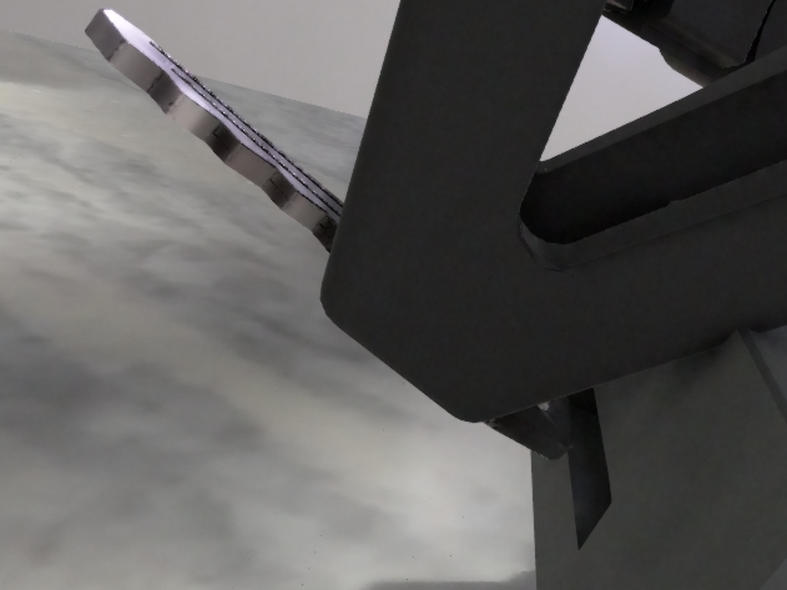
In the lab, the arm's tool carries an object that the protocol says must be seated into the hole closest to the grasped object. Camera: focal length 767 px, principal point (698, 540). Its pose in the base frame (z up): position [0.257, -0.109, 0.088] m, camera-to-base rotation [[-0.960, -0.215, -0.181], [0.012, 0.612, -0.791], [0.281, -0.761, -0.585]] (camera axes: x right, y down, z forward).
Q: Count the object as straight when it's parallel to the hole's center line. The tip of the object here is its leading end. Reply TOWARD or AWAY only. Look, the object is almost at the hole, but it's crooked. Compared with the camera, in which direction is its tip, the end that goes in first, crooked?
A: AWAY
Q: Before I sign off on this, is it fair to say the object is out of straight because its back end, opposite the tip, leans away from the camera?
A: No
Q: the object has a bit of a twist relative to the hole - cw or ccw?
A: ccw
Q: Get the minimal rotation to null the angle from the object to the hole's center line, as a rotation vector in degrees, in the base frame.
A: [-4, 17, 1]
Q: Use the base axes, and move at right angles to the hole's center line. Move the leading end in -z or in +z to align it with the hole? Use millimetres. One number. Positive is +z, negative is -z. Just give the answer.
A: 0
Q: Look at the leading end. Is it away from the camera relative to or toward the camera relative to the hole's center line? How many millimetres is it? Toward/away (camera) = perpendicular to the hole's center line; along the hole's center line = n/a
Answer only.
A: away, 3 mm
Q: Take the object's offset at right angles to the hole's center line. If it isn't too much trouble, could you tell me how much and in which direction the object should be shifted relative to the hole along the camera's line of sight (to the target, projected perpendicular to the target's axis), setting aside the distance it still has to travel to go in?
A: 3 mm toward the camera
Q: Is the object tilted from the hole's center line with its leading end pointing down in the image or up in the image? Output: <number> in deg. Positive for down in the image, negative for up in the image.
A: 16
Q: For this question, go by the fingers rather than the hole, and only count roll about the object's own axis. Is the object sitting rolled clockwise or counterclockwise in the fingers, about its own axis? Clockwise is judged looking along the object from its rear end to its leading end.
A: clockwise
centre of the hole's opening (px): (583, 442)
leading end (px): (565, 420)
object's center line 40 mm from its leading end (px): (179, 87)
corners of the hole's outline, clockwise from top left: (588, 356), (613, 500), (578, 551), (562, 400)
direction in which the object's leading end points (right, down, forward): [0.62, 0.53, 0.58]
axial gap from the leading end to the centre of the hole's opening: 2 mm
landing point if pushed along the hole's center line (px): (581, 427)
